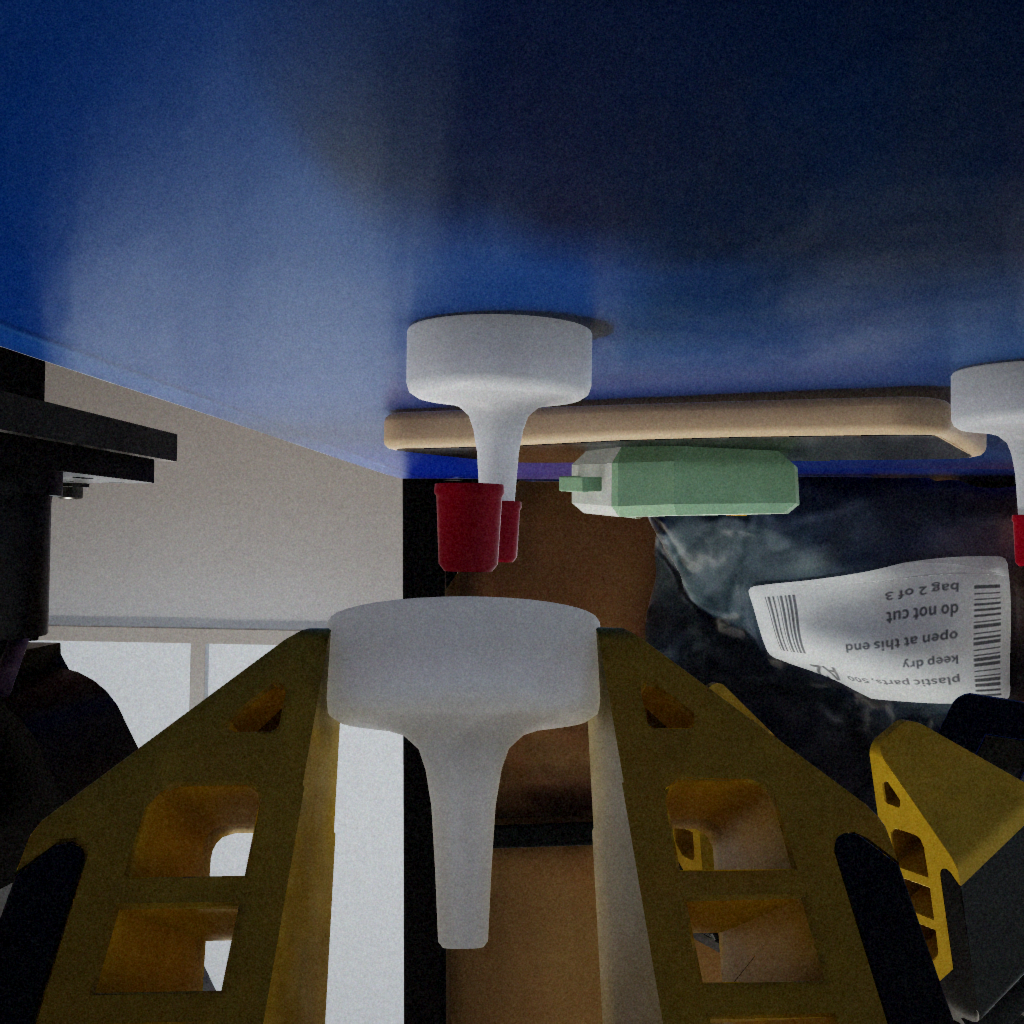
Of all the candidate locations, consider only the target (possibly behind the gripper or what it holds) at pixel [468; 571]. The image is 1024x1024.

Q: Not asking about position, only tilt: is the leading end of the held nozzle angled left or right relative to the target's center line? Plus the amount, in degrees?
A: Left, 1°
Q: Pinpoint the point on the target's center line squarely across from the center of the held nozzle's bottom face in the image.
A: (467, 622)
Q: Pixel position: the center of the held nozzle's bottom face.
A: (464, 623)
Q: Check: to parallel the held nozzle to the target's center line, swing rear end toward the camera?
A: No
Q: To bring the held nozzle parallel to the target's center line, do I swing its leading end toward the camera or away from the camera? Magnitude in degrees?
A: Toward, 15°
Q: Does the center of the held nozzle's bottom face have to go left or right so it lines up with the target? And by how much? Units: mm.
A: Right, 0.4 mm
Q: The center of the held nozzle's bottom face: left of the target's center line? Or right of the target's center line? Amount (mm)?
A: Left, 0.4 mm
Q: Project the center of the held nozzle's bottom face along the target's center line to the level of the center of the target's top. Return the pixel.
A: (464, 571)
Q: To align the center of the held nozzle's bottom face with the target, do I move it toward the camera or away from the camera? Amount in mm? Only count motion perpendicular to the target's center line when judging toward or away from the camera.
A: Unclear from this view: probably between 2.0 mm toward and 16.0 mm away. A closer look or another angle would help.
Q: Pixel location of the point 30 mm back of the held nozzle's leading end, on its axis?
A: (463, 889)
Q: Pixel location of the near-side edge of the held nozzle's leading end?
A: (463, 595)
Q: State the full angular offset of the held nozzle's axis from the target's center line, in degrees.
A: 15°
